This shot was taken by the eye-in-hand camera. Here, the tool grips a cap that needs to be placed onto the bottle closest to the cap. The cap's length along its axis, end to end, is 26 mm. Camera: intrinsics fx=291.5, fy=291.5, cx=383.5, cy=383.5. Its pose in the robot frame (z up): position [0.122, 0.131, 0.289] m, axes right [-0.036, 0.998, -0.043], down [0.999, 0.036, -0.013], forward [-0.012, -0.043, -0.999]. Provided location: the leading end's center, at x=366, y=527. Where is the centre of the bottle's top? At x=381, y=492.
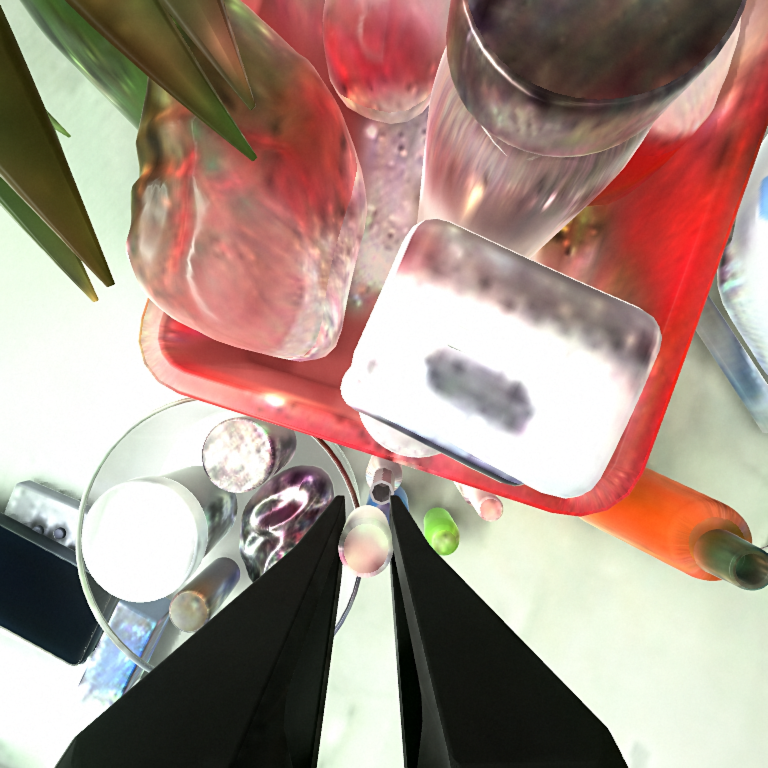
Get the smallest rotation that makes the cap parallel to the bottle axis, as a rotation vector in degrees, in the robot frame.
[5, 14, 0]

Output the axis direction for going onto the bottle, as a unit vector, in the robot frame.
[0.00, 0.00, -1.00]

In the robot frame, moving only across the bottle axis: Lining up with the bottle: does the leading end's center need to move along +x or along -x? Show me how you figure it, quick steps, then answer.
Move right ≈ 3.7 mm, along [0.14, 0.99, 0.00]
Move farther from the camera ≈ -1.7 mm, along [0.99, -0.14, 0.00]
x: 3.7 × 0.14 + -1.7 × 0.99 = -1.2 mm
Answer: -x

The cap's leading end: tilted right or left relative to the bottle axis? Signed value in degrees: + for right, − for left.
-3

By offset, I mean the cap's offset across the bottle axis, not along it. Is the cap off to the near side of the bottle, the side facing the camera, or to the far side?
far

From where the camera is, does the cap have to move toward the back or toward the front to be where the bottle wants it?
front

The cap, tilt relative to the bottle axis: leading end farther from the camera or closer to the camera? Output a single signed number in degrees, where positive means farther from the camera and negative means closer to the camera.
14

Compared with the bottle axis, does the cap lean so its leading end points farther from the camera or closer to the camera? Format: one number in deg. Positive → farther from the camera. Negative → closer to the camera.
14

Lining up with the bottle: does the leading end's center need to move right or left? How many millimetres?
Right, 3.7 mm

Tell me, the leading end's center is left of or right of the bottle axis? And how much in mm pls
Left, 3.7 mm

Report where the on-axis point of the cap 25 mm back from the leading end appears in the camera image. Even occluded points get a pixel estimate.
x=366, y=547

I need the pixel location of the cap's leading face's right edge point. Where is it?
x=388, y=531

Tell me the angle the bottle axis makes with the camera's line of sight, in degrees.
20°

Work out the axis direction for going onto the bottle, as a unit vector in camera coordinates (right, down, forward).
[0.04, 0.01, 1.00]

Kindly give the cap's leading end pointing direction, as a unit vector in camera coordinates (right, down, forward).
[-0.05, 0.25, 0.97]

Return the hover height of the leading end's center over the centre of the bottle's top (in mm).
35.3 mm

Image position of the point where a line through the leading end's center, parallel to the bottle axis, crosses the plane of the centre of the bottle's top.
x=373, y=494

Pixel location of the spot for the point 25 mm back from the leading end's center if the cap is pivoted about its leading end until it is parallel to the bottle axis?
x=358, y=568

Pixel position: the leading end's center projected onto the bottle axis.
x=377, y=525
